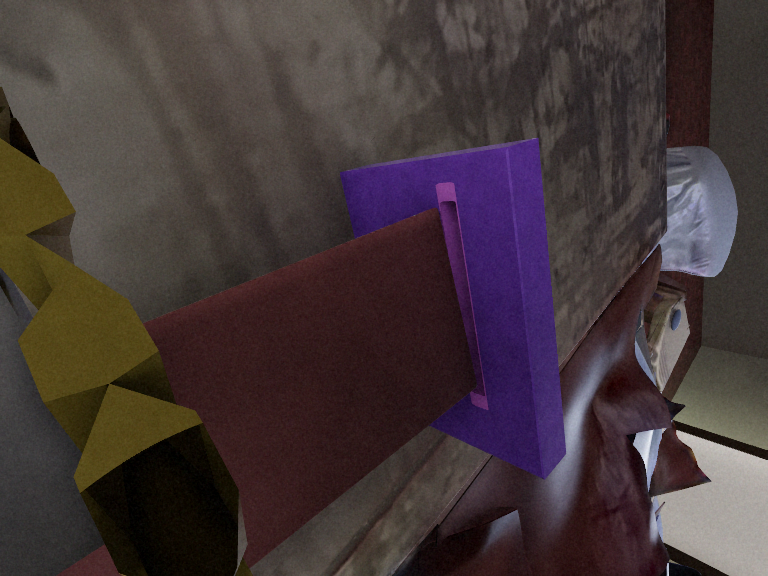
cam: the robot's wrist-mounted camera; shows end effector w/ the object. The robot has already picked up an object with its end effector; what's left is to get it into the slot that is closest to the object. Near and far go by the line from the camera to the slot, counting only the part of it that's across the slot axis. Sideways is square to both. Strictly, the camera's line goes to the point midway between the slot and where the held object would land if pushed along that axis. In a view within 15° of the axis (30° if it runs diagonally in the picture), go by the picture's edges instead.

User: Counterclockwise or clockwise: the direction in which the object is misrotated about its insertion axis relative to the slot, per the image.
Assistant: counterclockwise

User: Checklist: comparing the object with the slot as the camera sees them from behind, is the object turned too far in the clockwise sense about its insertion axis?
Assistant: No

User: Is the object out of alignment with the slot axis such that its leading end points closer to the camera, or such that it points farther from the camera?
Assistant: closer

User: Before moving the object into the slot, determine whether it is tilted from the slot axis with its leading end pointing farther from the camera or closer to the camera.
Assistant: closer
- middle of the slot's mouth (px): (463, 305)
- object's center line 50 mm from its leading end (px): (343, 371)
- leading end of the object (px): (458, 302)
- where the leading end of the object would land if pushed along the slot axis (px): (461, 300)
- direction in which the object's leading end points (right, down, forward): [0.74, -0.37, 0.55]

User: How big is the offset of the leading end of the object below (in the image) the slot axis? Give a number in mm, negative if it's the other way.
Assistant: -2

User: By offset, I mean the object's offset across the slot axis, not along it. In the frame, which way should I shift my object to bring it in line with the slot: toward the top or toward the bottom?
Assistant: bottom
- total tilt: 2°
